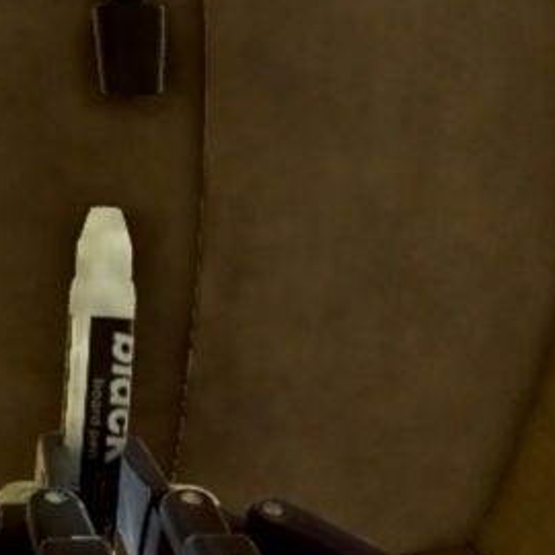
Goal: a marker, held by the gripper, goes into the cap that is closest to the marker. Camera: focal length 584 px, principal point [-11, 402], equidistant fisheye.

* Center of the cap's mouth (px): [131, 91]
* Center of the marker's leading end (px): [105, 210]
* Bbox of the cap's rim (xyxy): [103, 90, 159, 92]
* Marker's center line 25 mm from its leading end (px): [102, 303]
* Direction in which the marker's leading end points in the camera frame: [0.04, -0.99, -0.15]
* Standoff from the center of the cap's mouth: 31.8 mm
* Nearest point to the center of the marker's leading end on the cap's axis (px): [132, 209]
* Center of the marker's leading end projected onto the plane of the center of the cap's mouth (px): [103, 91]
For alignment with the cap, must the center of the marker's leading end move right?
Yes
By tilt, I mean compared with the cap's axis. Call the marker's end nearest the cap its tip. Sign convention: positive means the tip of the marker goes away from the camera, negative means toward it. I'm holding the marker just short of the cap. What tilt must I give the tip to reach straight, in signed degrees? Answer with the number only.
-20.7
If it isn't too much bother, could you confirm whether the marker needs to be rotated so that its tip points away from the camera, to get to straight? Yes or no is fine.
No
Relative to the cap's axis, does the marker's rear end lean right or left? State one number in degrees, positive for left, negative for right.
1.4
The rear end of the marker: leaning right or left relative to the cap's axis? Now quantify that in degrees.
1.4° left
